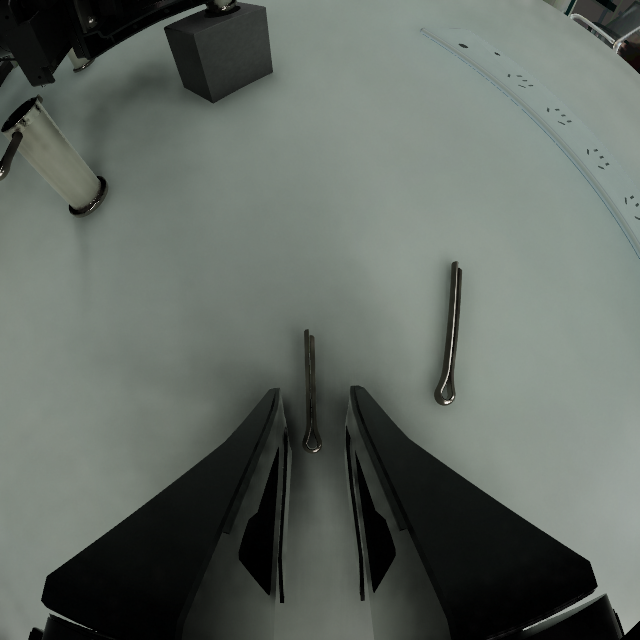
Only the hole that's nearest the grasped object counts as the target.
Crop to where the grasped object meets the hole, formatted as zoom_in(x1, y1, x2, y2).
zoom_in(180, 0, 280, 100)
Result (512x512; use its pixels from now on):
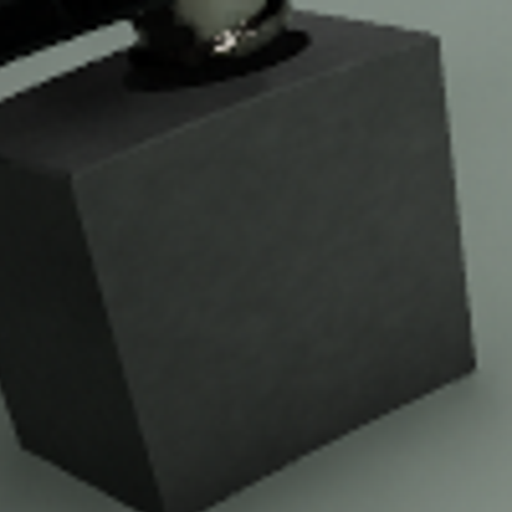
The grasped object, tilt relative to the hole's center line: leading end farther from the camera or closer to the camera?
Farther
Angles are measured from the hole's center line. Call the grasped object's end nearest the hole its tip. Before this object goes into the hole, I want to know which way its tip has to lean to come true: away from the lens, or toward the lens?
Toward the lens
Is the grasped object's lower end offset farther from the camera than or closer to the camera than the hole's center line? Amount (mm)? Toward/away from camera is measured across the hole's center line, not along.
Hard to tell from this view: somewhere between 6.0 mm closer and 5.0 mm farther. I'd look again from closer, or from another side.
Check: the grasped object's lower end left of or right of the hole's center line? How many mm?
0.2 mm right
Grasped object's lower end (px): (214, 41)
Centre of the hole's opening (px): (215, 58)
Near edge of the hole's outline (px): (220, 82)
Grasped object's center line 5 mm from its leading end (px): (198, 7)
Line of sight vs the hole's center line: 74°
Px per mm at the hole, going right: 9.4
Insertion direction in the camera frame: [0.00, 0.28, 0.96]
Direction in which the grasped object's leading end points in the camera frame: [0.14, 0.13, 0.98]
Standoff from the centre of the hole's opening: 2.8 mm
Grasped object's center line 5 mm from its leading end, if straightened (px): (207, 3)
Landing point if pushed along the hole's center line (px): (218, 62)
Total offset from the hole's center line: 2.3 mm
